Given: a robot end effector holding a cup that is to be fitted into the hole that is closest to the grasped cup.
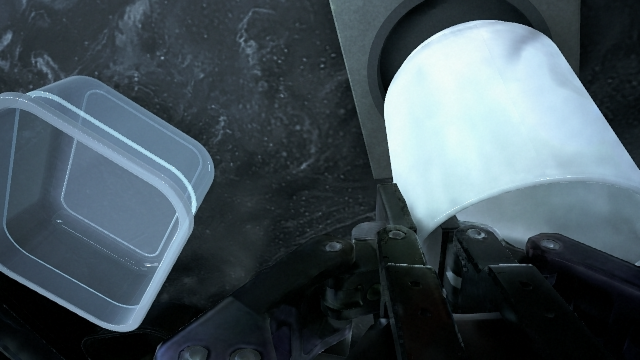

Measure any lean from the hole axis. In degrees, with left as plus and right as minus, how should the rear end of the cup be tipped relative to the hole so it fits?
+11°

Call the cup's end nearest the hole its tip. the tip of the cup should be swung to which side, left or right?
right

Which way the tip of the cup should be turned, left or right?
It should be turned to the right.

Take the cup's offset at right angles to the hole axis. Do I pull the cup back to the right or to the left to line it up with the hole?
left

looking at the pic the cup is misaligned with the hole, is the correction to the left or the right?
to the left

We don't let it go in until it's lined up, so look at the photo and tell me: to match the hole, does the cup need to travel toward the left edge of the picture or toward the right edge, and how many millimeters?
Toward the left edge, 4 mm

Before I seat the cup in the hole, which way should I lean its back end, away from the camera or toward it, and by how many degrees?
Toward the camera, by 17 degrees.
